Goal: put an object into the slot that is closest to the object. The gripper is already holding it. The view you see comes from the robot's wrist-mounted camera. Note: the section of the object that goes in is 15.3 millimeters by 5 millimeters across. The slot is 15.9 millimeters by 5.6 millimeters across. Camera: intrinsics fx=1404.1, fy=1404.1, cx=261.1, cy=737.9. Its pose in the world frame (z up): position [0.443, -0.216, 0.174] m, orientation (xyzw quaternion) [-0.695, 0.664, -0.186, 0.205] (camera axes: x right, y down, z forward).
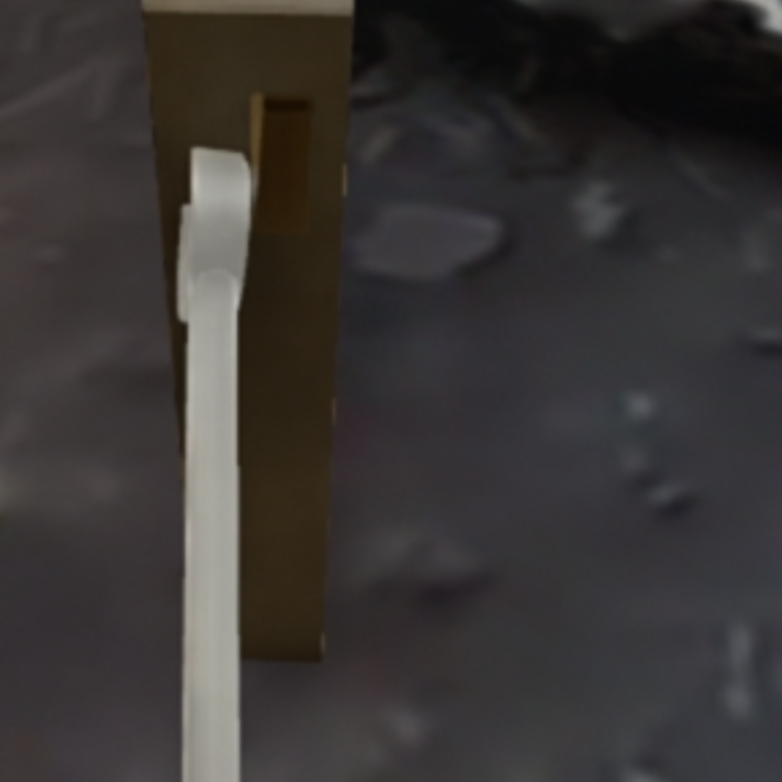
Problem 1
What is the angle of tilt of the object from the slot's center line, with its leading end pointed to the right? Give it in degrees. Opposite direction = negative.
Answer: -4.2
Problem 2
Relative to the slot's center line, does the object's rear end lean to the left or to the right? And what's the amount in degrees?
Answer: Right, 4.2 deg
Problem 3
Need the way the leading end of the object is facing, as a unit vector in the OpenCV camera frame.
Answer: [-0.01, -0.93, 0.37]
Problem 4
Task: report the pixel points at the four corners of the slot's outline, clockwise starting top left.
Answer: (250,93), (310,94), (307,235), (253,233)
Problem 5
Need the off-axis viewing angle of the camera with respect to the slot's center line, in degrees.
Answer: 35.9 deg
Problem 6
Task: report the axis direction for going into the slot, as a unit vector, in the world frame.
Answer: [1.00, 0.00, 0.00]
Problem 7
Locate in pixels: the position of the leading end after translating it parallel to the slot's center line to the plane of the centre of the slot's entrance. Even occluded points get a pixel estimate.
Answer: (214,159)
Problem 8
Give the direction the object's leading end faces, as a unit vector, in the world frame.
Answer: [0.98, 0.06, 0.18]
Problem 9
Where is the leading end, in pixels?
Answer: (212,179)
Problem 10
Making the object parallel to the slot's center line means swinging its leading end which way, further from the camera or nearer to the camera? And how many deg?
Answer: Further, 10.0 deg
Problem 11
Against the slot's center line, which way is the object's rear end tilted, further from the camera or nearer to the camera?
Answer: Further
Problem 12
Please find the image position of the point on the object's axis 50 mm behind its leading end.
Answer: (210,640)
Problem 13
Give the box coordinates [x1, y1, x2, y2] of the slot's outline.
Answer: [250, 93, 310, 235]
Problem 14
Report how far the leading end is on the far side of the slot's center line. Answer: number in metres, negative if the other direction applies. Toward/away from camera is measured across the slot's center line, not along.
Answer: -0.0002
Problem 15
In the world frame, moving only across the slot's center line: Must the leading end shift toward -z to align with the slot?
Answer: Yes
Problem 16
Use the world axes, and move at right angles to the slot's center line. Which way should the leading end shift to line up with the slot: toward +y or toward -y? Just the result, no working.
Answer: -y
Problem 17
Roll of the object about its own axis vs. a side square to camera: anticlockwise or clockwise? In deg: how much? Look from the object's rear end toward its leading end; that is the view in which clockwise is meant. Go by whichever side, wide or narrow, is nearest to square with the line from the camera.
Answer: Clockwise, 7.9 deg
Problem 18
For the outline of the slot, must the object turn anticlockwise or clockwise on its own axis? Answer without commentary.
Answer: Anticlockwise
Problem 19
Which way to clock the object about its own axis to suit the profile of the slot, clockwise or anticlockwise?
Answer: Anticlockwise
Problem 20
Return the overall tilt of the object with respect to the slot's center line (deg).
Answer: 10.8 deg
